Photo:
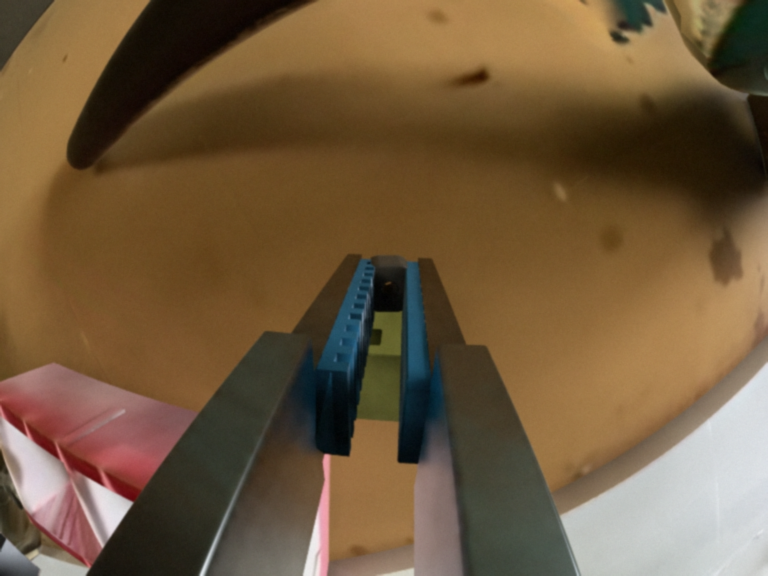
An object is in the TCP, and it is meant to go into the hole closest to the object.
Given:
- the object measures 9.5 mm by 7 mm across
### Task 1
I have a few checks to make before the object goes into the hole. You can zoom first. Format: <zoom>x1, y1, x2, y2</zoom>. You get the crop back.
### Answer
<zoom>280, 230, 450, 400</zoom>
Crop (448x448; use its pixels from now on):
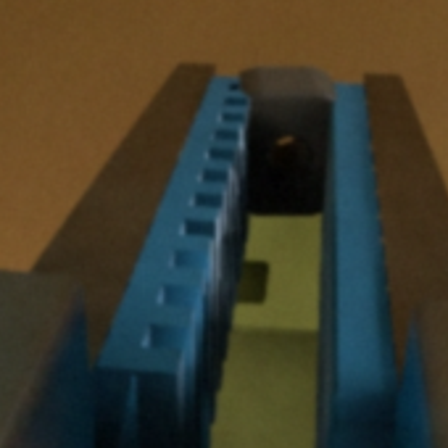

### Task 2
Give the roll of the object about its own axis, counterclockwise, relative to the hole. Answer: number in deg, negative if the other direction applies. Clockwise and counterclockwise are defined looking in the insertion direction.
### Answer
+8

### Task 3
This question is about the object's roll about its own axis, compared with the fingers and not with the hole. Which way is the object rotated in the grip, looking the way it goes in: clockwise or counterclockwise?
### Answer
counterclockwise

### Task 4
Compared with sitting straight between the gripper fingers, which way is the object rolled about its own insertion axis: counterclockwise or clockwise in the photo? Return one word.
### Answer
counterclockwise

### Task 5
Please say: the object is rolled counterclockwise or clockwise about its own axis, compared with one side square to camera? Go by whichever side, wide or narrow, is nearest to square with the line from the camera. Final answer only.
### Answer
counterclockwise

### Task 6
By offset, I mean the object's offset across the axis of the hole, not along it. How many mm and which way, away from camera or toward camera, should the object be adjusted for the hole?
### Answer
6.2 mm away from the camera.

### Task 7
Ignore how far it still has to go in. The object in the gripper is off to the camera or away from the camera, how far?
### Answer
To the camera, 6.2 mm.

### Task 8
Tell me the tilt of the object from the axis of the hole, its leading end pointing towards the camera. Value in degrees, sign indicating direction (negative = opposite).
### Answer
+2
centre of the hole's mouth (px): (219, 279)
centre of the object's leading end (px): (281, 200)
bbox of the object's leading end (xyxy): [233, 182, 333, 218]
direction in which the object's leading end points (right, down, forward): [-0.04, 0.90, 0.44]
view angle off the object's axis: 61°
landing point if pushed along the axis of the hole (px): (277, 315)
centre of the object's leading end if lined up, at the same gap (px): (219, 167)
